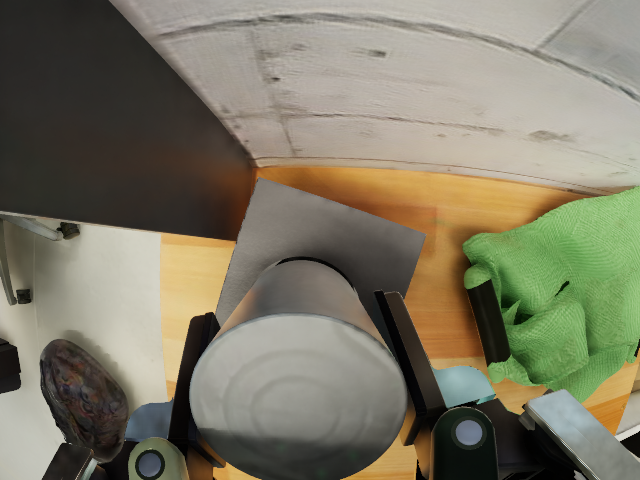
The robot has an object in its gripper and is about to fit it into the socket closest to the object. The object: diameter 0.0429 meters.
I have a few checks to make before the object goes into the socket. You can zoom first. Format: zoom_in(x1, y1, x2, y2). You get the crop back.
zoom_in(150, 200, 420, 470)
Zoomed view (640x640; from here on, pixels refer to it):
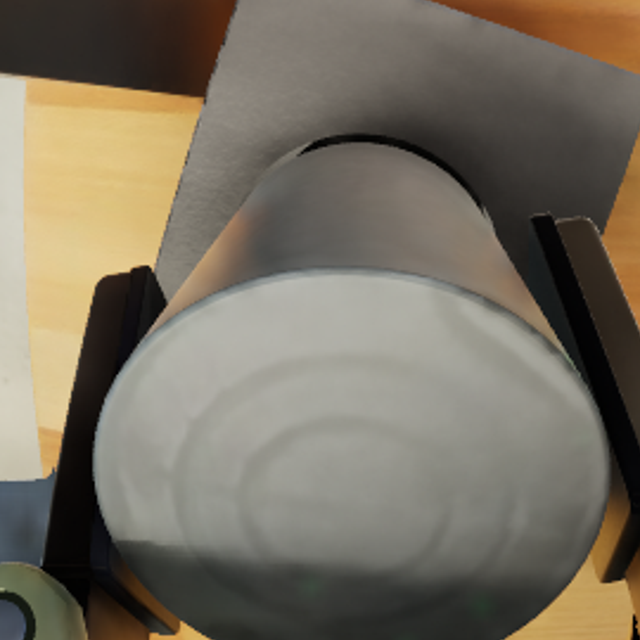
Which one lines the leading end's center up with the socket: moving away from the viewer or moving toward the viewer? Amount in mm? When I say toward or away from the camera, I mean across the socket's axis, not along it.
0 mm
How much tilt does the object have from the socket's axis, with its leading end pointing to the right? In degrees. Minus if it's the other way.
-5.5
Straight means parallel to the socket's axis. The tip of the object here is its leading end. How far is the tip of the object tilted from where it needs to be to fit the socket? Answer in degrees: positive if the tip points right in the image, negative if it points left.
-5.5°
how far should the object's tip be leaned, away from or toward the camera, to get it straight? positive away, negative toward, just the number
+2.2°
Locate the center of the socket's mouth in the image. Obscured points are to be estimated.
(360, 272)
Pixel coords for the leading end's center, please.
(360, 277)
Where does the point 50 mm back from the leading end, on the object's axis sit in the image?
(352, 444)
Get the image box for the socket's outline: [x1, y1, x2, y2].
[225, 133, 500, 398]
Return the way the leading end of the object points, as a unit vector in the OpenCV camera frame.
[-0.04, -0.08, 1.00]
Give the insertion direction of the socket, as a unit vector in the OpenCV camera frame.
[0.04, -0.01, 1.00]
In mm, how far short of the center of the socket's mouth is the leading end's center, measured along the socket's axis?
4 mm
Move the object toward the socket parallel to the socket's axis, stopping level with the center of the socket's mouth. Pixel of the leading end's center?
(362, 271)
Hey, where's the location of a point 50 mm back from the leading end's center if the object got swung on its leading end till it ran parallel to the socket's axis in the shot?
(310, 411)
